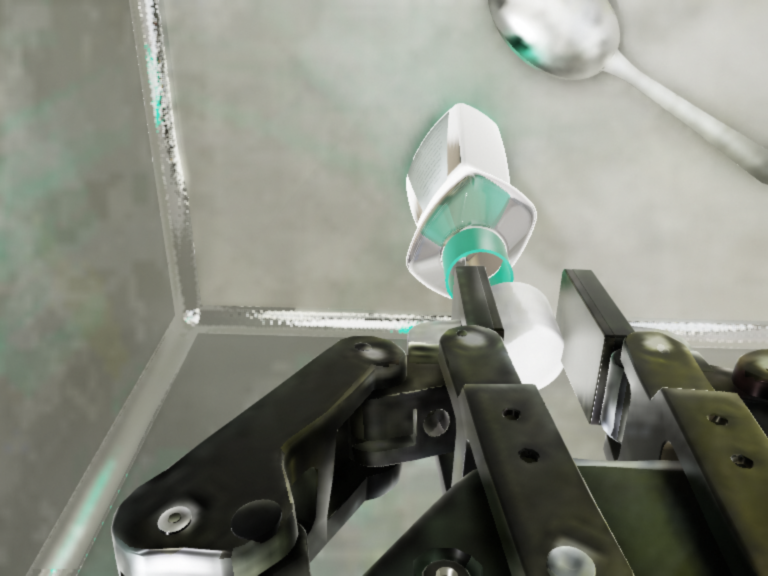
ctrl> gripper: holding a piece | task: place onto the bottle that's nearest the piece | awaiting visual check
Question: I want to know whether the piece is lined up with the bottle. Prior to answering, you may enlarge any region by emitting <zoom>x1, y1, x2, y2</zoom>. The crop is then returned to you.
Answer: <zoom>420, 210, 620, 410</zoom>
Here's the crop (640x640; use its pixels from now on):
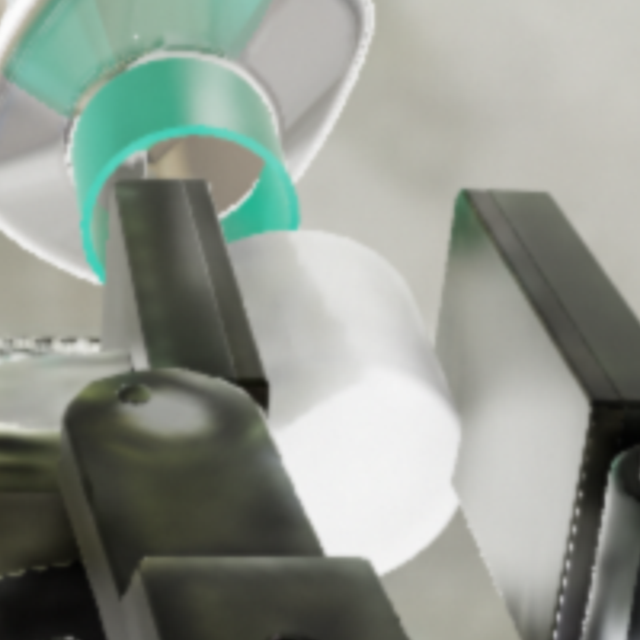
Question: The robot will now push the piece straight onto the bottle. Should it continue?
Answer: Not yet. Tilt the piece's back end 5 degrees toward the camera, pivoting on its leading end. Shift the piece 4.9 mm left and 1.7 mm toward the camera. Then guide it straight on.
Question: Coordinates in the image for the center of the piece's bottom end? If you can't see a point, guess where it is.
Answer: [278, 345]
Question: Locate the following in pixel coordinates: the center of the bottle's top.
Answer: [190, 224]
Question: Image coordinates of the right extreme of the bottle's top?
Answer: [298, 197]
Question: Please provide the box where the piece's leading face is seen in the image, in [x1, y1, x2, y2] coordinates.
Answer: [140, 228, 418, 455]
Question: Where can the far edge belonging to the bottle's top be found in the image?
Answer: [213, 315]
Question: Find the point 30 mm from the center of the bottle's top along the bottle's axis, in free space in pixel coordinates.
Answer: [230, 399]
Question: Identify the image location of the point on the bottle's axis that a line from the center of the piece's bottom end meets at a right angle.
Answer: [217, 342]
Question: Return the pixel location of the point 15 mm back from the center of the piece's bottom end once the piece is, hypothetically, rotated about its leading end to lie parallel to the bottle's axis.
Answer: [306, 445]
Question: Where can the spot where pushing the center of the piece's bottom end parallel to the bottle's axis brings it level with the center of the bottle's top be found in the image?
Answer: [245, 227]
